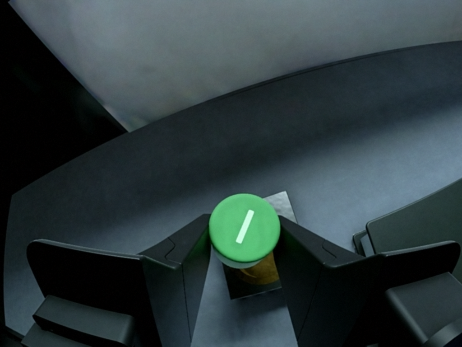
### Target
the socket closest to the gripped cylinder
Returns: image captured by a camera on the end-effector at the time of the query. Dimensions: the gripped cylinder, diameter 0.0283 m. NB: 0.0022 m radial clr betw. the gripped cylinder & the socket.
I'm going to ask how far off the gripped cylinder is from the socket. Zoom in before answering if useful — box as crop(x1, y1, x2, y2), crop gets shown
crop(170, 200, 290, 320)
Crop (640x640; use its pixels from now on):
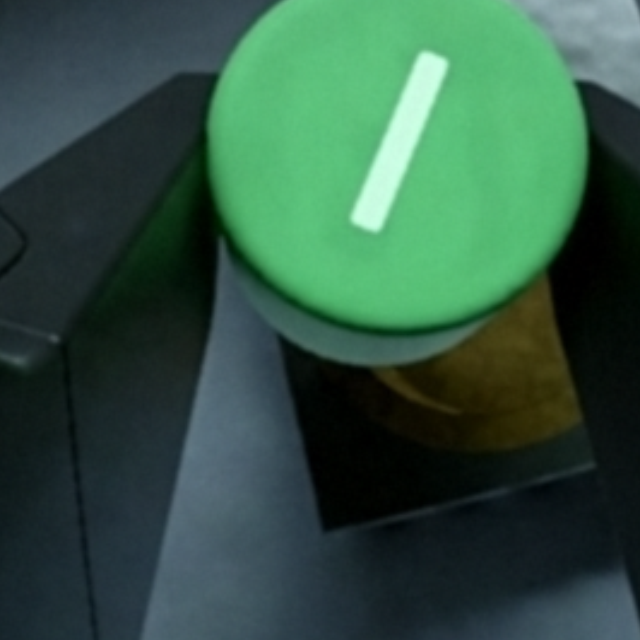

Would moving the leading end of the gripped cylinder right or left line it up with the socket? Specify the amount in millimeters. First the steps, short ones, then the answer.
Leading end at (375, 216), socket at (478, 260)
Gap along the axis ≈ 18.9 mm
Pushed straight in, it lands at (414, 247)
Its miss has a component of 64.2 px left
Scale that way ≈ 9.26 px/mm
Offset = 64.2 / 9.26 = 6.9 mm
So: right, 6.9 mm

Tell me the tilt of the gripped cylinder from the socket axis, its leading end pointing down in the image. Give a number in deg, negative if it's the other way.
0

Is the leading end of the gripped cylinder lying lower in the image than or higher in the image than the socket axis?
higher

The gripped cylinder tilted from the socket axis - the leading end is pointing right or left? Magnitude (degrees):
left, 16°

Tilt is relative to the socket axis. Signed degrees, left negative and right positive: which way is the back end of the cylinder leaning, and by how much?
+16°

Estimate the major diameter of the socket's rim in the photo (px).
308 px

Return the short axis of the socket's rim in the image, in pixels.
295 px

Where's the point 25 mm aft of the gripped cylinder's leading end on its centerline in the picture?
(396, 151)

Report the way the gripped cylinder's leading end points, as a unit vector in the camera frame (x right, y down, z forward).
[-0.03, 0.46, 0.89]
